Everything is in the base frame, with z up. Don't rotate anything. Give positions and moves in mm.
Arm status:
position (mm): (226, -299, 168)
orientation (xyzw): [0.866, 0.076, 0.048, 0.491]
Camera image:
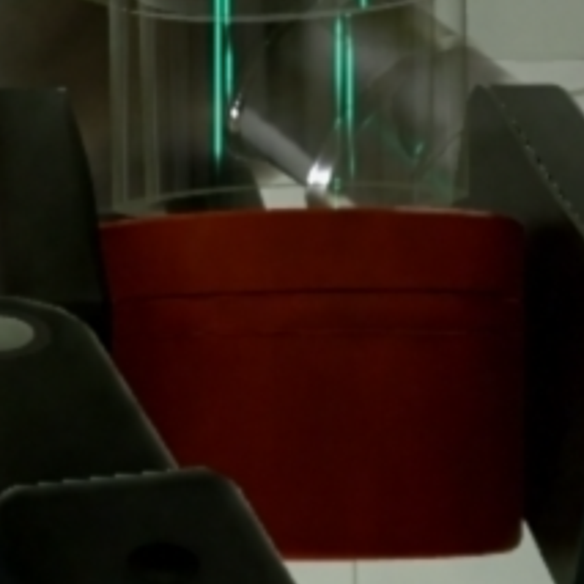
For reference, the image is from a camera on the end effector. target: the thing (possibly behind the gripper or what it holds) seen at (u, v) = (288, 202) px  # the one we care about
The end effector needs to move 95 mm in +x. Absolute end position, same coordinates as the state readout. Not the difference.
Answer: (321, -299, 168)
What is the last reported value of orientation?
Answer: [0.866, 0.076, 0.048, 0.491]
